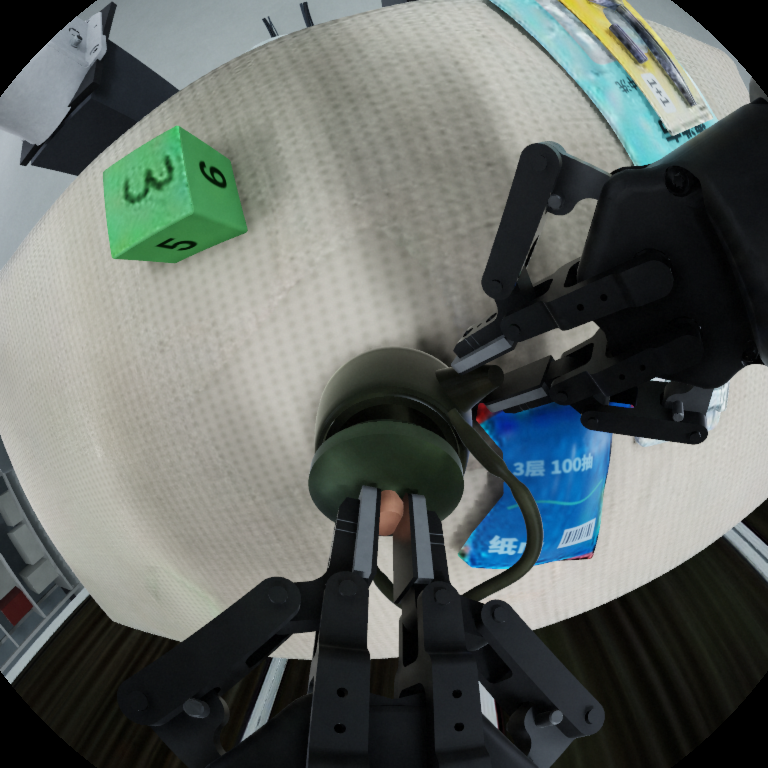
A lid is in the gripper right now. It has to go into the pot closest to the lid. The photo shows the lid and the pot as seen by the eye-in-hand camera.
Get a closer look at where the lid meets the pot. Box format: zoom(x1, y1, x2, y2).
zoom(240, 300, 530, 590)
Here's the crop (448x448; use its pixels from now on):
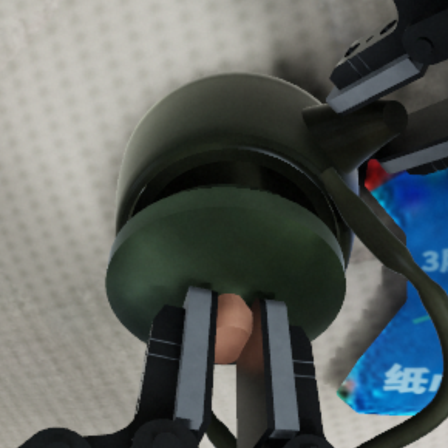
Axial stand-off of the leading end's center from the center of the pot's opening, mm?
12.9 mm
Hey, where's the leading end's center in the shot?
(226, 261)
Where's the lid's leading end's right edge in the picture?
(320, 265)
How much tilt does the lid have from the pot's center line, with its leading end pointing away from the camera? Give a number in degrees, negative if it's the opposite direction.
-16
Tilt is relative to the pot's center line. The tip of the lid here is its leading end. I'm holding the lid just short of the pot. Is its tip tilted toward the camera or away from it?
Toward the camera.
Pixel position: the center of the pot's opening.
(231, 252)
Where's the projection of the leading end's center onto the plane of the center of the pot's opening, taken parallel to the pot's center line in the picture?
(228, 241)
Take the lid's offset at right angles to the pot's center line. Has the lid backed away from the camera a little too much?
No
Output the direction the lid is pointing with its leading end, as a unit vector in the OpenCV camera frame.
[0.02, -0.50, 0.86]
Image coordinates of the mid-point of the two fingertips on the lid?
(226, 338)
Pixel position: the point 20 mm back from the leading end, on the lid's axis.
(225, 313)
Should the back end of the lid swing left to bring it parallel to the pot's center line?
yes
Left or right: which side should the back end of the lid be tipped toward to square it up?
Left
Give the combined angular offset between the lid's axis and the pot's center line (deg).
16
